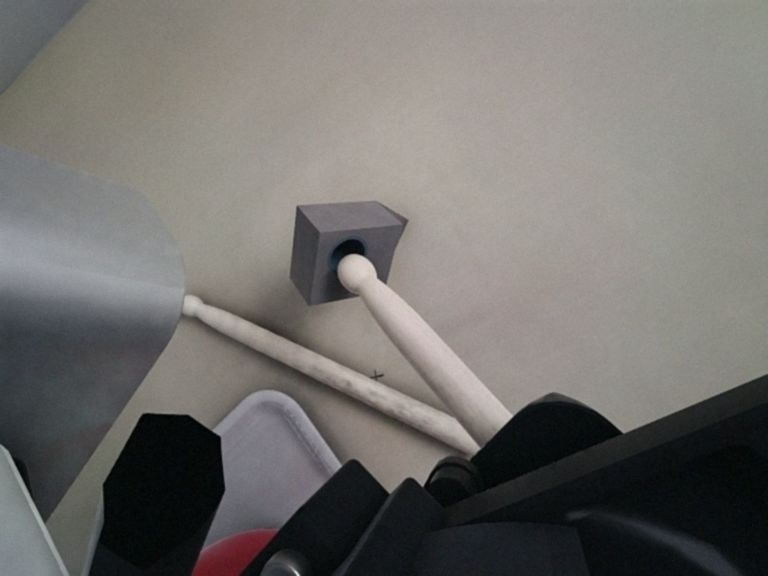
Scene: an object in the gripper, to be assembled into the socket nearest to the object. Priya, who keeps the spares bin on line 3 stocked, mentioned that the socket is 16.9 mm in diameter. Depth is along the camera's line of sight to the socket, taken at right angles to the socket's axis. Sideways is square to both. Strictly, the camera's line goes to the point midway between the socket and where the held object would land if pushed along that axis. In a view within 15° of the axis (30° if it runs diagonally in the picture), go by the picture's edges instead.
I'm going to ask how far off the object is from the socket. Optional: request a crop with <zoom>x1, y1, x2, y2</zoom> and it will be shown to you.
<zoom>300, 220, 440, 360</zoom>
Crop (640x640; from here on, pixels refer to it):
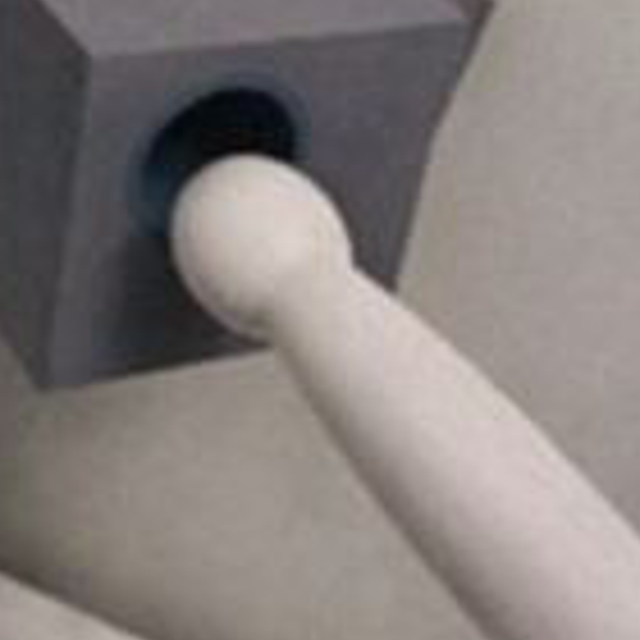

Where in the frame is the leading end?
[205, 184]

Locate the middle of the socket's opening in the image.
[219, 164]

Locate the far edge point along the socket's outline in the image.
[259, 211]

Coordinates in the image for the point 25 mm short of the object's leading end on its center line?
[352, 351]

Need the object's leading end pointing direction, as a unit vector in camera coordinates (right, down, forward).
[-0.57, -0.62, 0.54]

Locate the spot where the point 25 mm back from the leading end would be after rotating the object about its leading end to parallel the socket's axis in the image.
[336, 336]

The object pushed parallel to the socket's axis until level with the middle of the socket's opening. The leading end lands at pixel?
[191, 168]

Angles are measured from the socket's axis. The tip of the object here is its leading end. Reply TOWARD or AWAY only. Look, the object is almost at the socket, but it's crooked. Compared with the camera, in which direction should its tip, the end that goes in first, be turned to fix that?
AWAY

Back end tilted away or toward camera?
away

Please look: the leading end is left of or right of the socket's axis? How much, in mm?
2 mm left

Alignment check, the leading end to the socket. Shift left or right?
right

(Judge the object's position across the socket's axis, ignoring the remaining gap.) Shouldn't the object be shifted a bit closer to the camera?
No

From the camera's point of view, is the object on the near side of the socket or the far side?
The near side.
